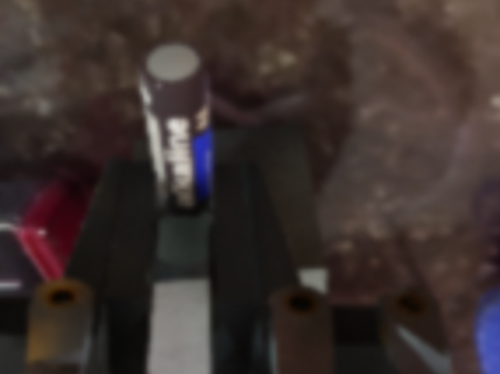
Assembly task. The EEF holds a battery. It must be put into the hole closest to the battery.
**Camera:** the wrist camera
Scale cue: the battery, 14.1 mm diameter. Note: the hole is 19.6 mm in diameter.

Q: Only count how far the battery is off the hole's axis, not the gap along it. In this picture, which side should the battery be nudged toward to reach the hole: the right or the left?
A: It should be nudged toward the left.

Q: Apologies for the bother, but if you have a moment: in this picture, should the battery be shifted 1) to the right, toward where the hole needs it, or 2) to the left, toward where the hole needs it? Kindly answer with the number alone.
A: 2

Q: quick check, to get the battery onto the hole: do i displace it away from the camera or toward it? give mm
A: toward the camera, 3 mm

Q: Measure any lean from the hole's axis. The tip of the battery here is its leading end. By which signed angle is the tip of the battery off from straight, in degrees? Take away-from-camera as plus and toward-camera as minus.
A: +11.1°

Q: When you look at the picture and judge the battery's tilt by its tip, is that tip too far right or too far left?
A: The tip is too far left.

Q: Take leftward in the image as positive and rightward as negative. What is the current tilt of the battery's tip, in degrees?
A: 2.6°

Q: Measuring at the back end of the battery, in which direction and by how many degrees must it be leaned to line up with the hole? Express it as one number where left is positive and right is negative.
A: +2.6°
